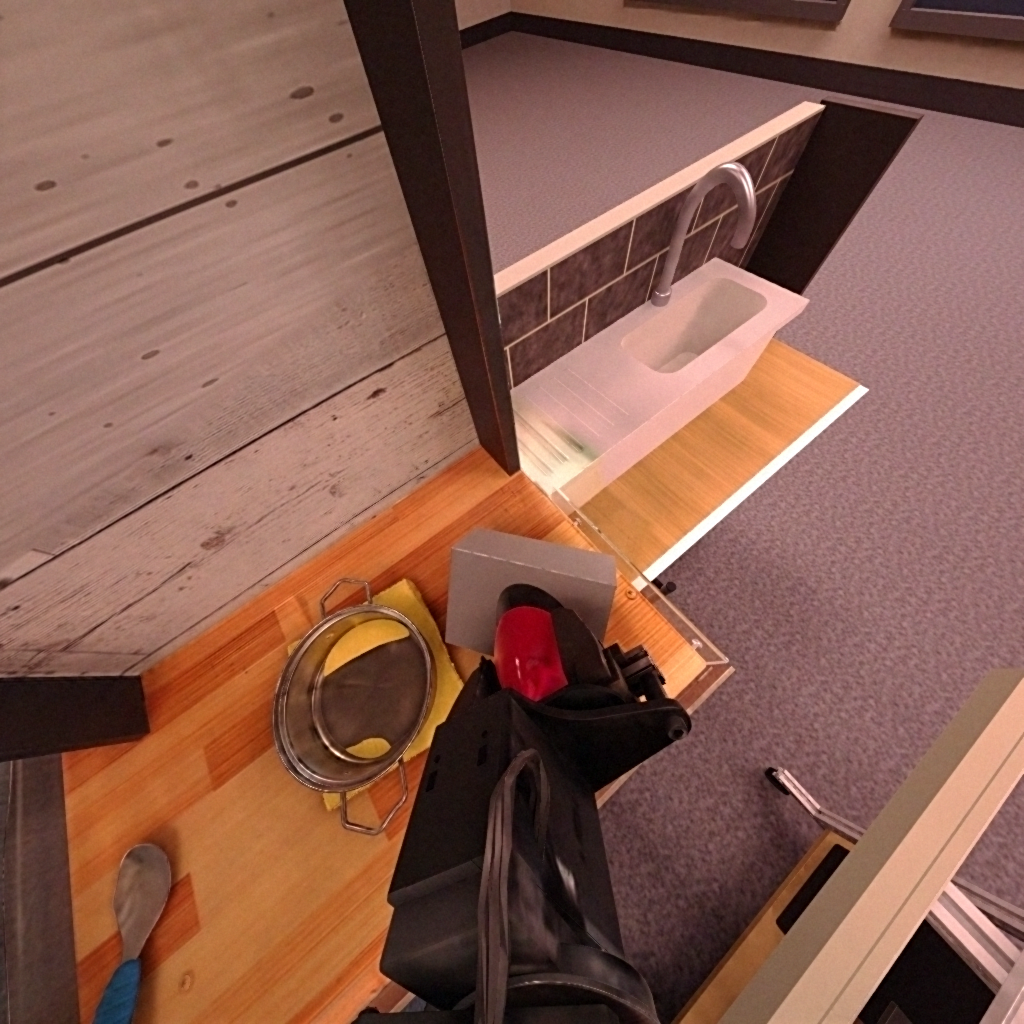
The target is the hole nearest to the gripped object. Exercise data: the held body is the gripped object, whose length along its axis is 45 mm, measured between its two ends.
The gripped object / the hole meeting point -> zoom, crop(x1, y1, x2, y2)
crop(440, 540, 620, 720)
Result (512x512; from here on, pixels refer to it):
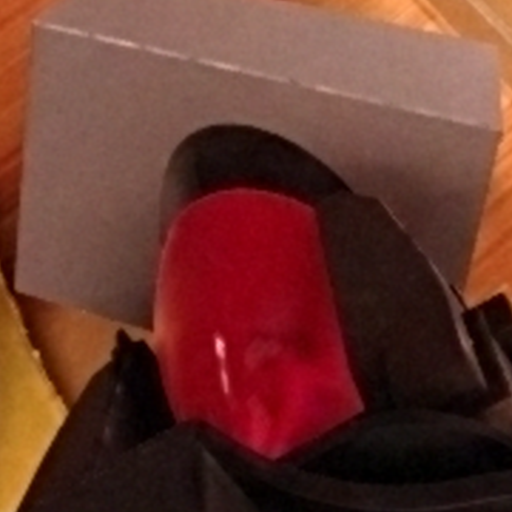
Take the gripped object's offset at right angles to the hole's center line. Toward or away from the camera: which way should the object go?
Toward the camera
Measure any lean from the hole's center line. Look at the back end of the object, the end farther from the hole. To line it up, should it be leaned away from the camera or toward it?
Away
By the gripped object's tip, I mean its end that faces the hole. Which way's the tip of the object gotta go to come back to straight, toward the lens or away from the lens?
Toward
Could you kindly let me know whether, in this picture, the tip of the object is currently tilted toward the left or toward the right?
The tip is tilted toward the left.
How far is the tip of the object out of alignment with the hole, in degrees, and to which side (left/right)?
13 degrees, left
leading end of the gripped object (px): (259, 288)
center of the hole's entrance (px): (256, 228)
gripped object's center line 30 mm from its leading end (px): (264, 412)
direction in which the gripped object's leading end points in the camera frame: [0.03, -0.26, 0.96]
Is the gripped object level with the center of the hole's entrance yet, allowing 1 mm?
no
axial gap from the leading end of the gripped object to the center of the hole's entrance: 10.8 mm
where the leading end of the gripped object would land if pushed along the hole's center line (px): (271, 254)
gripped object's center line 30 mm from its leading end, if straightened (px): (219, 407)
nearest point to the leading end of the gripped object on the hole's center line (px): (243, 261)
